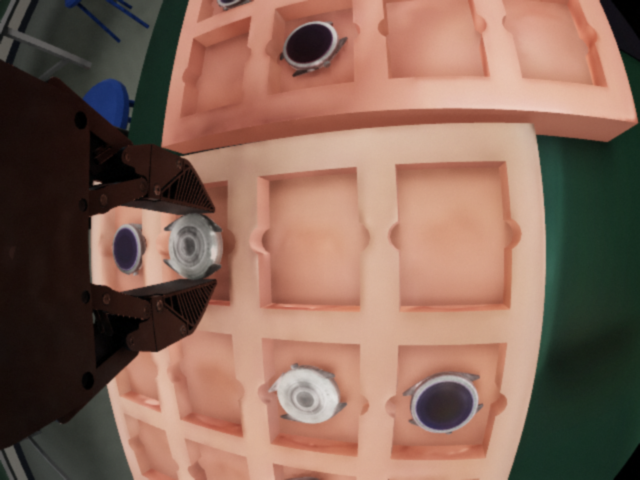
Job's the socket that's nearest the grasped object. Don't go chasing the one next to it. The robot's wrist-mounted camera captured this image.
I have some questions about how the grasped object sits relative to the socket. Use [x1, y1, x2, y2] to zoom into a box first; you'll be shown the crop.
[60, 140, 270, 350]
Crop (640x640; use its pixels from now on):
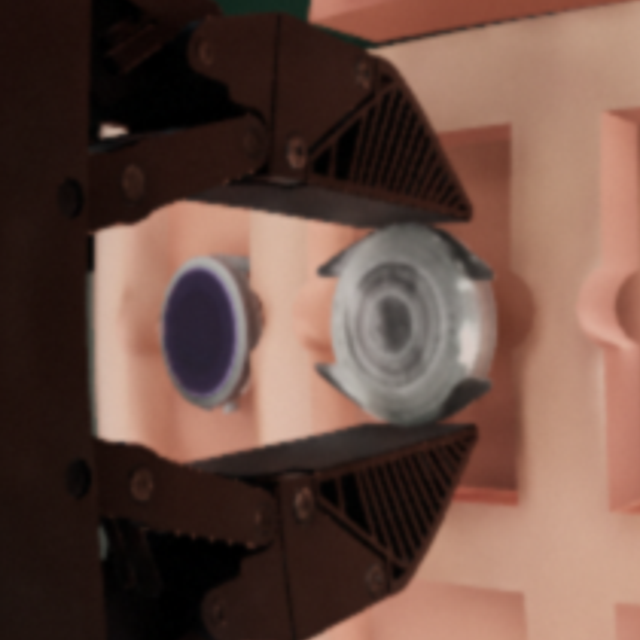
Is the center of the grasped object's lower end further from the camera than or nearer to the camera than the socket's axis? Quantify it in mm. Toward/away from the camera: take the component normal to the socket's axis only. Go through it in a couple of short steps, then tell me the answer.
Leading end at [422, 324], socket at [402, 317]
Gap along the axis ≈ 3.0 mm
Pushed straight in, it lands at [430, 324]
Its miss has a component of 27.8 px nearer to the camera
Scale that way ≈ 3.48 px/mm
Offset = 27.8 / 3.48 = 8.0 mm
Final answer: Nearer, 8.0 mm
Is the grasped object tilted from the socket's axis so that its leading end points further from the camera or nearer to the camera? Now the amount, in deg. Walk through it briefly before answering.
If it were straight, the grasped object would be seen about 39° from end-on
It's seen about 39° from end-on
Its tail end leans 39 - 39 = 0°
Final answer: 0 degrees
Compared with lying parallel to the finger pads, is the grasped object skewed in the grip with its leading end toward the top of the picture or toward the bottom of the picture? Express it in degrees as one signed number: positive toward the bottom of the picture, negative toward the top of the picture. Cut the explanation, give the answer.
0
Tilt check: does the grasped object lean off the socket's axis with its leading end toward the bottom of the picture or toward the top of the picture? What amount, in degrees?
0 degrees
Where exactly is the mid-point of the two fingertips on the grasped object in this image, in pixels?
[420, 324]
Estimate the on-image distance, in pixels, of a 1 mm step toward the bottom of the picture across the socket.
4.6
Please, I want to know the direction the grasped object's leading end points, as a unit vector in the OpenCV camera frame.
[0.30, 0.00, 0.95]
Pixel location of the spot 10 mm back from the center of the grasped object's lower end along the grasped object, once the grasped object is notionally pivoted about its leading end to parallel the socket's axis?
[391, 325]
